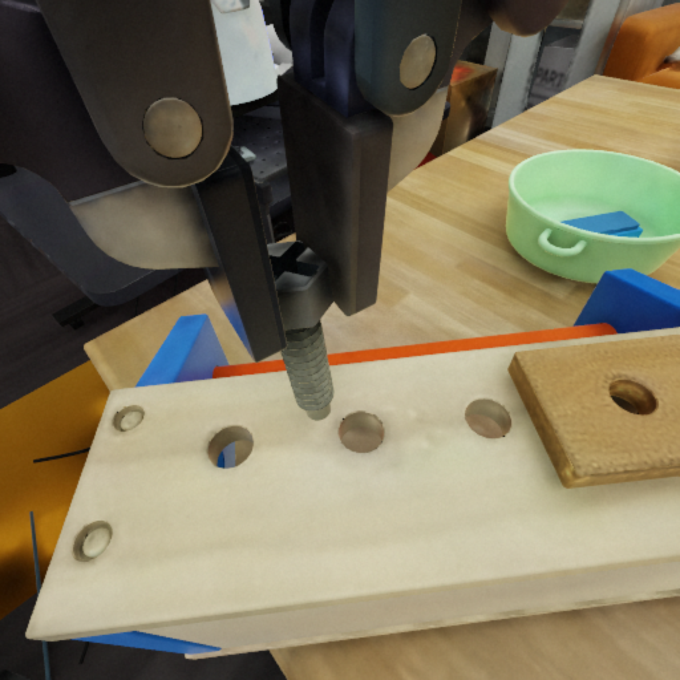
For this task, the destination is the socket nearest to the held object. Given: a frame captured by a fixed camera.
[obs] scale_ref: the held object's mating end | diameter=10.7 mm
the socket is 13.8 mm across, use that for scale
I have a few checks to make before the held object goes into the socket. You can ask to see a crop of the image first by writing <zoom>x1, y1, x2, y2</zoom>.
<zoom>220, 280, 420, 480</zoom>
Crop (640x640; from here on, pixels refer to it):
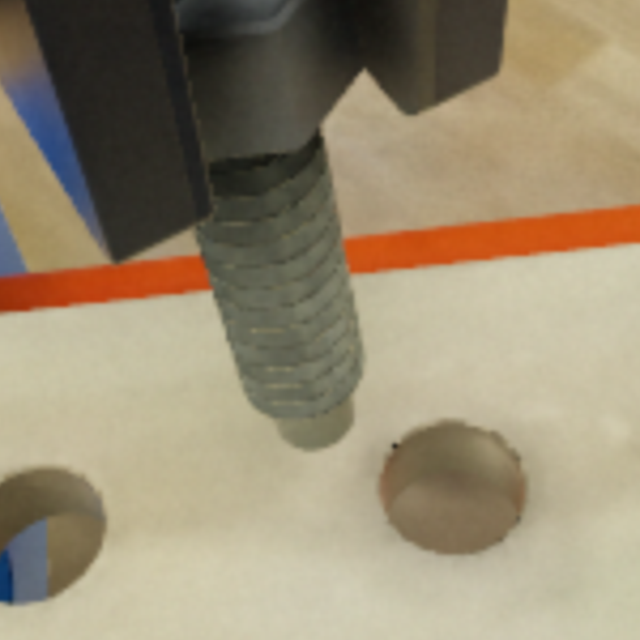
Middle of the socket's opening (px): (452, 484)
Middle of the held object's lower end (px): (315, 419)
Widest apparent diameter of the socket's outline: 145 px
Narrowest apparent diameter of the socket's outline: 131 px
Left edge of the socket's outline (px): (379, 492)
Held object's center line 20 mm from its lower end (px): (280, 276)
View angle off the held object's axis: 35.4 degrees
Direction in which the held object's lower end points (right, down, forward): [0.10, 0.70, 0.71]
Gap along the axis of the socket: 10.8 mm
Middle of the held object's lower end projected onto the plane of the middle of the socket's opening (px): (325, 476)
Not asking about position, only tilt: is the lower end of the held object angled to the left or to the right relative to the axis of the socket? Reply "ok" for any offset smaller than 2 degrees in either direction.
Right
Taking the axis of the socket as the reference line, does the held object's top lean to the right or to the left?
Left
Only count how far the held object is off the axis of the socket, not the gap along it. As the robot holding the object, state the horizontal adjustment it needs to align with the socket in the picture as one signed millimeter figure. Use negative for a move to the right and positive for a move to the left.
-12.1 mm
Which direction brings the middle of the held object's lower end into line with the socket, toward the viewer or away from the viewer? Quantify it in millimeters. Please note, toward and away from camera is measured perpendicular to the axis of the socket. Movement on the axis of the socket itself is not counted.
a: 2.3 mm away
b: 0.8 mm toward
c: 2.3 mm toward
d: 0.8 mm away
c
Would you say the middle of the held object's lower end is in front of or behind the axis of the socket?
Behind
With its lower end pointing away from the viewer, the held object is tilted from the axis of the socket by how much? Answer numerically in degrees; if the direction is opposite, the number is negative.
-3.8
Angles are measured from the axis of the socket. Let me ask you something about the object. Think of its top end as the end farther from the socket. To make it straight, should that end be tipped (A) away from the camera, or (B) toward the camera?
B
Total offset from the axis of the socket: 12.3 mm
